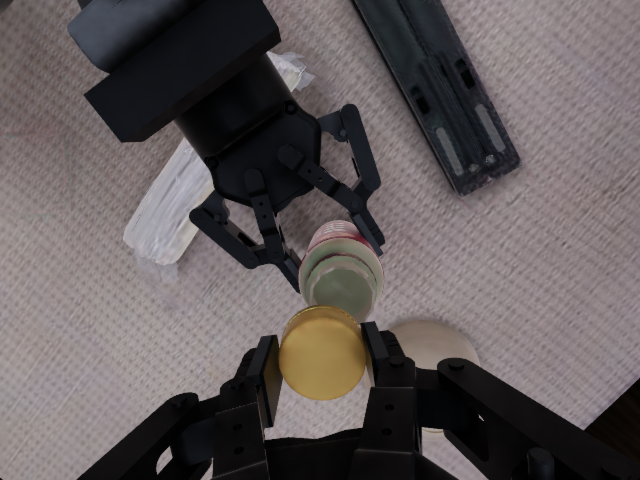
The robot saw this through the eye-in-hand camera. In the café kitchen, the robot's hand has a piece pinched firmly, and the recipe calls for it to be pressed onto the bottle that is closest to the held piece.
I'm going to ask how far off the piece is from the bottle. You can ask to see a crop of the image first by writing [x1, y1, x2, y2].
[240, 220, 460, 440]
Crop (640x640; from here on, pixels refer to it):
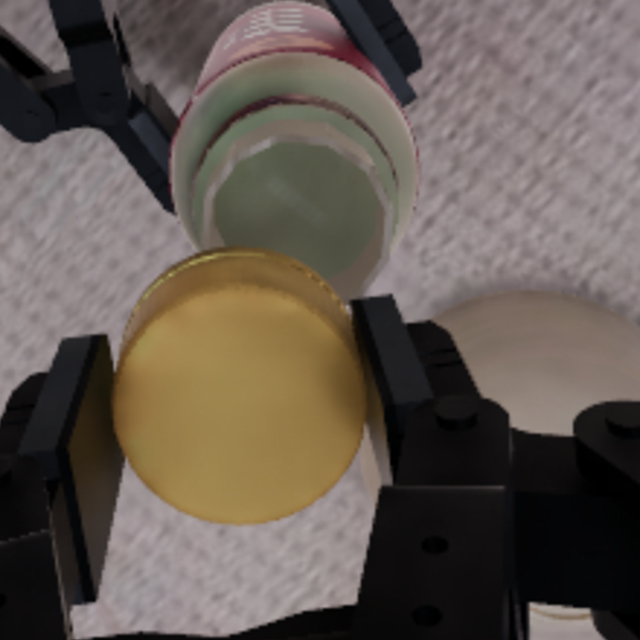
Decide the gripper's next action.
Move the piece 9.5 mm right and 19.3 mm toward the camera. Then push it straight on.
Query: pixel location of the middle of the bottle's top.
(297, 229)
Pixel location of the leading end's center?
(239, 360)
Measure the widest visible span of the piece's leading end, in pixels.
238
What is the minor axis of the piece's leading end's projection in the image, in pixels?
225
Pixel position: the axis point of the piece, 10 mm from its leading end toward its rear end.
(239, 386)
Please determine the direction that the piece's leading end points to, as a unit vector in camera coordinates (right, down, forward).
[0.01, -0.14, 0.99]
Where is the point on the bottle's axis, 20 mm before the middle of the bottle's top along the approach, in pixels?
(299, 268)
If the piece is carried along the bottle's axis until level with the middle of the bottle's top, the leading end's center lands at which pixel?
(241, 332)
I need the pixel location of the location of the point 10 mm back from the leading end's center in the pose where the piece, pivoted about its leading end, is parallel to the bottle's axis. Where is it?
(237, 387)
